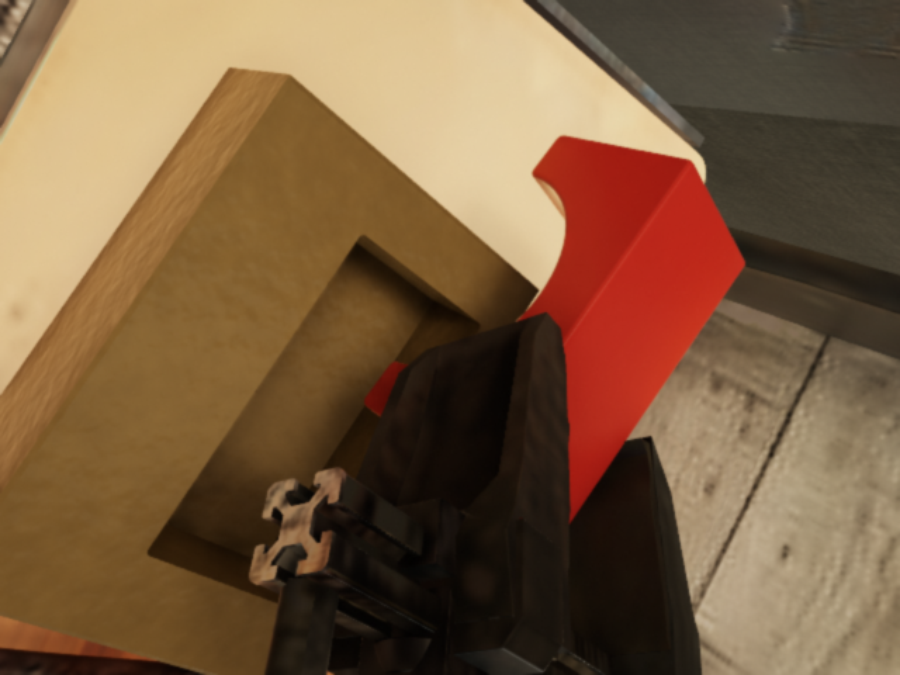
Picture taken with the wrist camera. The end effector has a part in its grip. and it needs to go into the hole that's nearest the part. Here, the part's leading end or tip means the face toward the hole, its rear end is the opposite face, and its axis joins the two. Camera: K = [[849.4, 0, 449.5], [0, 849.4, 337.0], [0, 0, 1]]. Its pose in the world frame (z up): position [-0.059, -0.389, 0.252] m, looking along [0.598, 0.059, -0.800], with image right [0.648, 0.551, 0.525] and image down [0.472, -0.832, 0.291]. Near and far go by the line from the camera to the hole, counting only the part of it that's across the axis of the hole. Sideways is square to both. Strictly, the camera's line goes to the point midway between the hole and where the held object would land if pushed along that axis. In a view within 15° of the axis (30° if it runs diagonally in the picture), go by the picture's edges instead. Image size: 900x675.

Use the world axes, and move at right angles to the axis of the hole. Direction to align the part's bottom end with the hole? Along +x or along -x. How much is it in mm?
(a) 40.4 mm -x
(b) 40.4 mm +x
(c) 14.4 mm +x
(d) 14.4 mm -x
d

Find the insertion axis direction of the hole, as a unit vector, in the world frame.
[0.00, 0.00, -1.00]

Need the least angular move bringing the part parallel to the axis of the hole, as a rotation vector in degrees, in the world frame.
[2, -7, 0]

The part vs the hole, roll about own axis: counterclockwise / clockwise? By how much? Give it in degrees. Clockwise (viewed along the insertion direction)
clockwise, 5°

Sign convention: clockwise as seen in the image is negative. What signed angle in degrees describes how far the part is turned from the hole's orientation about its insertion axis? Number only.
-5

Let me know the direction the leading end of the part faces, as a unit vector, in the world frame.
[-0.12, -0.03, -0.99]

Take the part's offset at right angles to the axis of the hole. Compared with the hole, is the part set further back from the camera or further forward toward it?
Further back

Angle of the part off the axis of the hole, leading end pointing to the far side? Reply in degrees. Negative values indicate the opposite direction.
-7

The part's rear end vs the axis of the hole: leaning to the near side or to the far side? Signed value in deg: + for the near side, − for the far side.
-7

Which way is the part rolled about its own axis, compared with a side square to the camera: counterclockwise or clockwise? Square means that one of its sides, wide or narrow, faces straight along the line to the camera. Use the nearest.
clockwise

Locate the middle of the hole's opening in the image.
[326, 430]

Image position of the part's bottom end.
[501, 306]

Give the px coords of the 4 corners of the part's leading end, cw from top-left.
[558, 132], [620, 226], [448, 468], [359, 401]

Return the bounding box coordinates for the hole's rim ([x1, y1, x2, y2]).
[144, 232, 481, 609]

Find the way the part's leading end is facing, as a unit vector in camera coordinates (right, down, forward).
[-0.61, -0.32, 0.72]

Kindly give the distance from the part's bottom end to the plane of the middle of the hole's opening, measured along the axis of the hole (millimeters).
4.2 mm

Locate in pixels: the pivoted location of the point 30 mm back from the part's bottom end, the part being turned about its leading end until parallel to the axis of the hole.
[609, 355]

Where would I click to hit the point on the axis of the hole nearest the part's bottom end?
[336, 440]

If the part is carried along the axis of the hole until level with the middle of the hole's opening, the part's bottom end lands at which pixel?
[489, 300]
